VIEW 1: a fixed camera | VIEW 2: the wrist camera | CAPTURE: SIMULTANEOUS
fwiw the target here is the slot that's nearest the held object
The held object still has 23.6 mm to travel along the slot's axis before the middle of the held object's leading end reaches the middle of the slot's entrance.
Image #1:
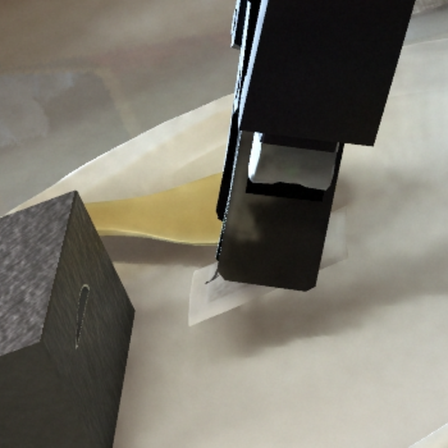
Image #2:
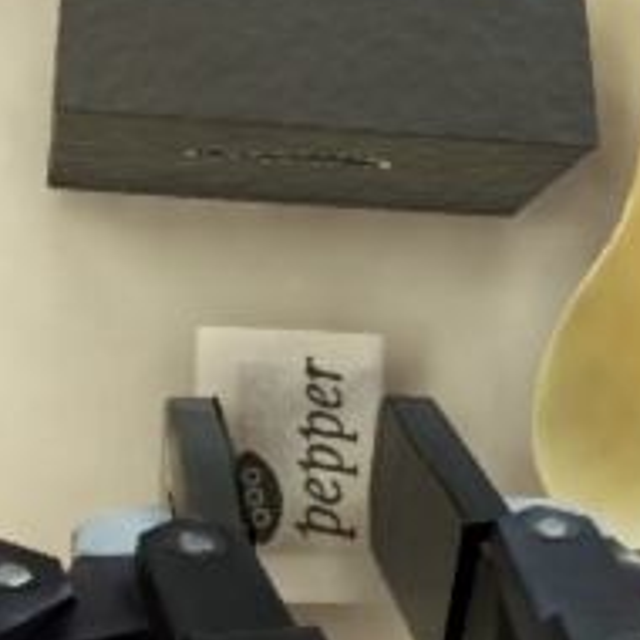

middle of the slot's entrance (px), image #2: (290, 156)
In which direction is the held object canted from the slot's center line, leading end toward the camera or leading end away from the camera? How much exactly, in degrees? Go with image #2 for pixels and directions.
4° away
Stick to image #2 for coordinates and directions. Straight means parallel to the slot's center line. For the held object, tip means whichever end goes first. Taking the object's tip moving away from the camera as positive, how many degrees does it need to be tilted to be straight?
-4°
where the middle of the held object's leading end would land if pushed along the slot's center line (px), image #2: (293, 171)
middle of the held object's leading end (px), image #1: (190, 296)
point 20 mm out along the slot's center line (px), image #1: (164, 281)
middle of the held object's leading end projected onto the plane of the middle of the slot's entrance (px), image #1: (92, 331)
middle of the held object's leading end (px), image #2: (291, 330)
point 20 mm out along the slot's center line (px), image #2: (289, 295)
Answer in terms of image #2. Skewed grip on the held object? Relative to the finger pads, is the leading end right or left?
right
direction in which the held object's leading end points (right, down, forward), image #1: [-0.90, 0.39, 0.19]
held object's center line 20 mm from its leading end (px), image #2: (290, 471)
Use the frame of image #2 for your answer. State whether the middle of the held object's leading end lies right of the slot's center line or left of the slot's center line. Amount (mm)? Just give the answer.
0.4 mm right
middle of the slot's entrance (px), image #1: (80, 312)
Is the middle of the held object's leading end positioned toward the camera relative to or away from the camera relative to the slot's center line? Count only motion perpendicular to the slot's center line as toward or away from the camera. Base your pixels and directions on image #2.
away
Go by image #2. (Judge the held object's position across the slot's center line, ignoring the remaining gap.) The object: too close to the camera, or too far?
Too far
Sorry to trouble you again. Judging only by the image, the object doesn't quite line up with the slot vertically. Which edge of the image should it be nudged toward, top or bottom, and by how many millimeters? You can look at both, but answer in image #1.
Top, 5.0 mm
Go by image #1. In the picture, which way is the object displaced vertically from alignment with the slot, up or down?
Down
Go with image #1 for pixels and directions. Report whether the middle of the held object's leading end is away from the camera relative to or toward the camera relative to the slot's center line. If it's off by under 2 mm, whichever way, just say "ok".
away
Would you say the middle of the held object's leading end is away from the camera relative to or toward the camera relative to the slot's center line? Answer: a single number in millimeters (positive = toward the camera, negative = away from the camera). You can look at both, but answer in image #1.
-4.0
